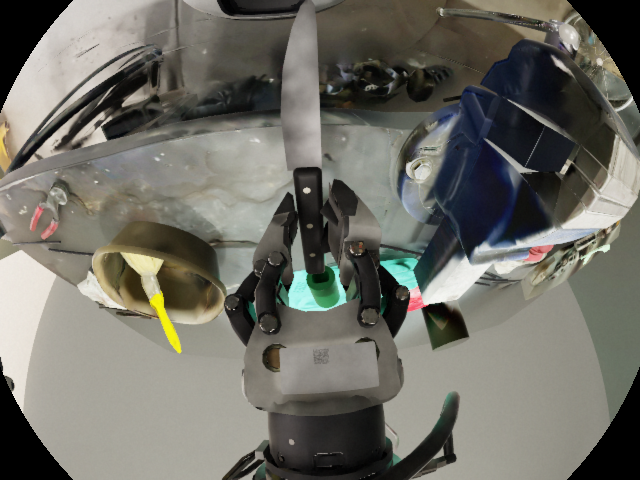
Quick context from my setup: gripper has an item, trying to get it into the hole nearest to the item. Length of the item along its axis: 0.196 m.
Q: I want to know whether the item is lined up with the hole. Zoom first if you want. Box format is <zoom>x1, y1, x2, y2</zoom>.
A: <zoom>230, 210, 350, 330</zoom>
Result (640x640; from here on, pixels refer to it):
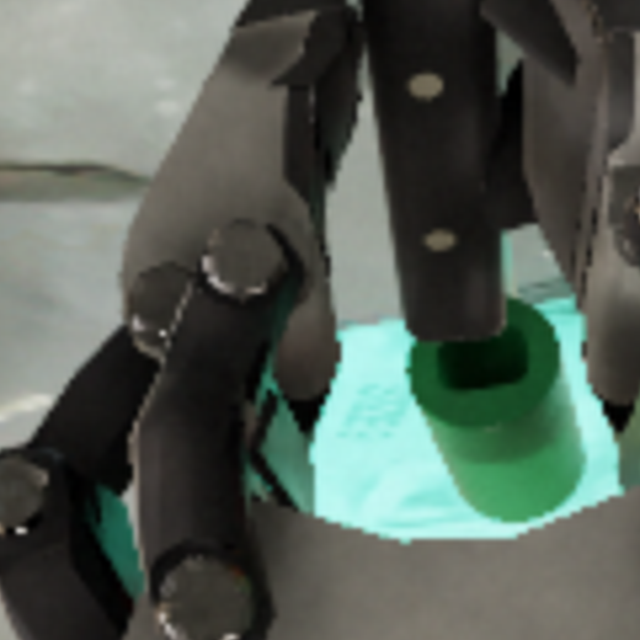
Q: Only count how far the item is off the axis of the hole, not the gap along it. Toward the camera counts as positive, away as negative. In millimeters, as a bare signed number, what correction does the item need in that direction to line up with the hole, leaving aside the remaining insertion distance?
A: -8.3
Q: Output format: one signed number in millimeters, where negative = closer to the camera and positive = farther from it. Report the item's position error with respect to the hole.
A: -8.3
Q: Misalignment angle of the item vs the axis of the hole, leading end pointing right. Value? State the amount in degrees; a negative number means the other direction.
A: -9
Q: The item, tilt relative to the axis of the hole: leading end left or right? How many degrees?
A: 9 degrees left
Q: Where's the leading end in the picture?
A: (454, 320)
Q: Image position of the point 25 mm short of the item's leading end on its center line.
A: (447, 228)
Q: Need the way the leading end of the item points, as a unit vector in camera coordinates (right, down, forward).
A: [0.03, 0.66, 0.75]
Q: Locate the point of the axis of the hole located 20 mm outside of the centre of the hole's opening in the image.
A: (462, 303)
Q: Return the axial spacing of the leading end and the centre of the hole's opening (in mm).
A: 28.2
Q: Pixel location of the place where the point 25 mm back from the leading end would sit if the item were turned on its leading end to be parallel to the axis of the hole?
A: (423, 235)
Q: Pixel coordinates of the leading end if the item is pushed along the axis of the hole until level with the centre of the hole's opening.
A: (483, 398)
